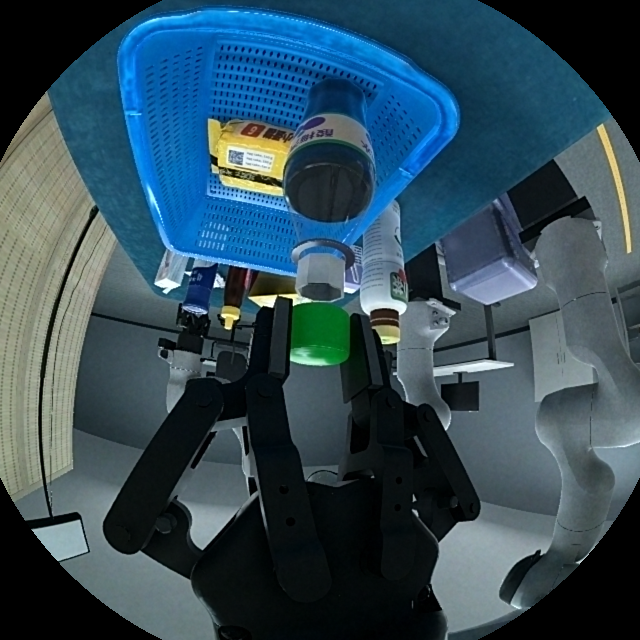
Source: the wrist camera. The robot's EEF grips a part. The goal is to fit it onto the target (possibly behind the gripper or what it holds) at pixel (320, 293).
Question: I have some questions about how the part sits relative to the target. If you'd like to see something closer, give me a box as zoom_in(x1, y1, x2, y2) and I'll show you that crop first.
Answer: zoom_in(260, 270, 390, 400)
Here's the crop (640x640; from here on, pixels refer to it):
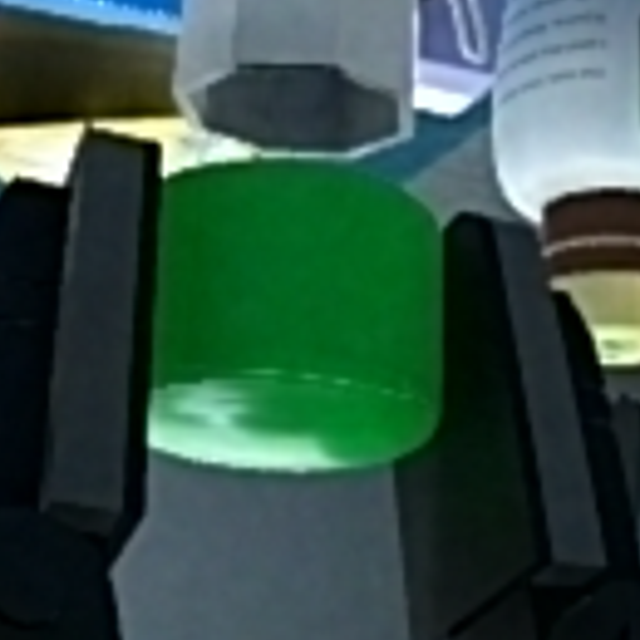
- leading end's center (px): (281, 238)
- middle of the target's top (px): (295, 114)
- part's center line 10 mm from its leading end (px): (274, 335)
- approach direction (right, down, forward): [0.07, -0.95, 0.29]
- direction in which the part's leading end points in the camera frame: [0.05, -0.90, 0.43]
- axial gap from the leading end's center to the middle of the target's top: 13.6 mm
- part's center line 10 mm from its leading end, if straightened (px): (272, 340)
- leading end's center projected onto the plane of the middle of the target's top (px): (291, 107)

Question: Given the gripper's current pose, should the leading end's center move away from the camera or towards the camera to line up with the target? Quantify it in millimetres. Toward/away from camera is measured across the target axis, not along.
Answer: 1.7 mm away

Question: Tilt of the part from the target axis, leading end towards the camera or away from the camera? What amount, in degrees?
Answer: 9° away

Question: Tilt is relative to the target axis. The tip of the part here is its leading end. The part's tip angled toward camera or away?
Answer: away
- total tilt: 9°
